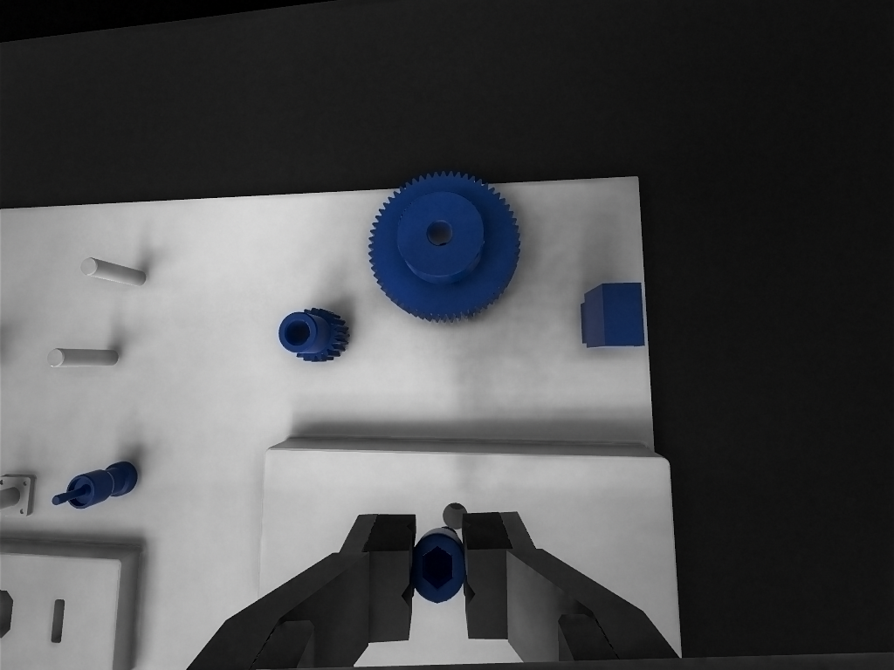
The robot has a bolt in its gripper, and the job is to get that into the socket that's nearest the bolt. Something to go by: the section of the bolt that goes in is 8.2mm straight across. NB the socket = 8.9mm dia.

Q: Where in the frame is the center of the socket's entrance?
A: (455, 516)
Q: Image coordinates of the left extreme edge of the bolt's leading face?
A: (432, 539)
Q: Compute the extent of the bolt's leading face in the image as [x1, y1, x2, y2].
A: [432, 525, 459, 558]
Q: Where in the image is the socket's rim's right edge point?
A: (467, 518)
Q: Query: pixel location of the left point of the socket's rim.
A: (443, 513)
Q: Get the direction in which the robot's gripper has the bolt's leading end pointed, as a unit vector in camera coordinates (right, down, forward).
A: [0.07, 0.43, 0.90]
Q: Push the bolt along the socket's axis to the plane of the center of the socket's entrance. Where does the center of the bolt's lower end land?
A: (449, 514)
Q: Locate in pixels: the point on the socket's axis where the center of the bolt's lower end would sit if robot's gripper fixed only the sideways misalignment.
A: (452, 543)
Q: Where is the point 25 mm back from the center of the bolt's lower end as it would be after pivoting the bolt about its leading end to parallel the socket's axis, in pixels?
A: (436, 609)
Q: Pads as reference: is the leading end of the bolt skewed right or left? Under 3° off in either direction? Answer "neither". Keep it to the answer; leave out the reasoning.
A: Right
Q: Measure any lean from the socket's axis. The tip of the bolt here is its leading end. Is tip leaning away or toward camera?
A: away
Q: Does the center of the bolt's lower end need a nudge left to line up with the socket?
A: No
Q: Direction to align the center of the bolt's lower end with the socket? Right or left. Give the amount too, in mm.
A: Right, 2.1 mm
